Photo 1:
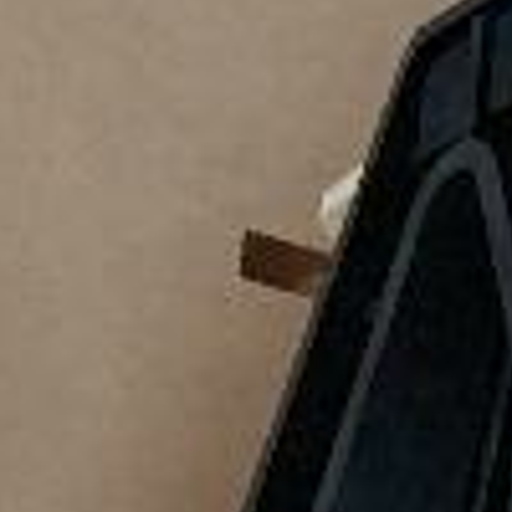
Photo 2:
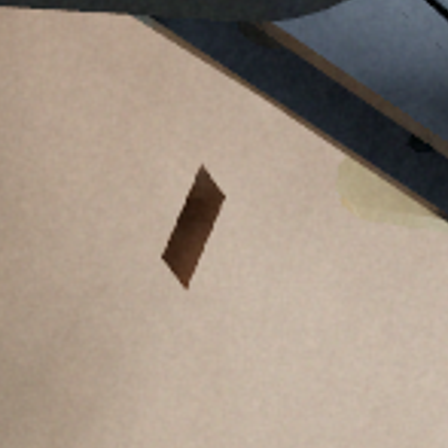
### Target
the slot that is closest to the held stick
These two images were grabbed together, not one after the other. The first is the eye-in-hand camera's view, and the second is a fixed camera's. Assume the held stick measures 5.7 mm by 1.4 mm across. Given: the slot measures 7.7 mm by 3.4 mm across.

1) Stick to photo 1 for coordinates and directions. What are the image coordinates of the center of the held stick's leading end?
[340, 233]
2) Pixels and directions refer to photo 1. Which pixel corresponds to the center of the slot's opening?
[290, 267]
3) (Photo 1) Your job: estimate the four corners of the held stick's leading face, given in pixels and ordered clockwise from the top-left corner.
[309, 212], [369, 233], [370, 254], [309, 232]
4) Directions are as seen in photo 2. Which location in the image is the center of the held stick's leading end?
[341, 171]
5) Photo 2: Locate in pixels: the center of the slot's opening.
[193, 226]
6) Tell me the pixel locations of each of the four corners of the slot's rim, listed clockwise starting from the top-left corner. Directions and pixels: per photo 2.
[201, 163], [225, 197], [186, 291], [161, 257]
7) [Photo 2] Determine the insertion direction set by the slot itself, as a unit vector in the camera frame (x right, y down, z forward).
[-0.89, 0.00, 0.46]
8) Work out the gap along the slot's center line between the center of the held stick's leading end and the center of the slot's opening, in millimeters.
11
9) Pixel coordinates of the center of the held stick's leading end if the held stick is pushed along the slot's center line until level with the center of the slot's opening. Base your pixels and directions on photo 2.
[192, 179]
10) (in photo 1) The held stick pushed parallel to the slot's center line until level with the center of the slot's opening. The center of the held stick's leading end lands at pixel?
[257, 285]
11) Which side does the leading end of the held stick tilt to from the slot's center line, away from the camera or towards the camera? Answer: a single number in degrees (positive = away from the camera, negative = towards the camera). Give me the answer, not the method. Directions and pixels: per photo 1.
-10
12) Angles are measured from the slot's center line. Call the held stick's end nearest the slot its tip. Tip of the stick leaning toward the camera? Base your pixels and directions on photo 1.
Yes
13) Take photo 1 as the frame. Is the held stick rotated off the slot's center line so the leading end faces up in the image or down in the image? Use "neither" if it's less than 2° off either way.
down
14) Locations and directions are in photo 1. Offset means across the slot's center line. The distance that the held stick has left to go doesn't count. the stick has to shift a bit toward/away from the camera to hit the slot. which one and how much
away, 3 mm
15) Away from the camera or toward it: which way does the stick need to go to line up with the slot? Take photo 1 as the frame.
away
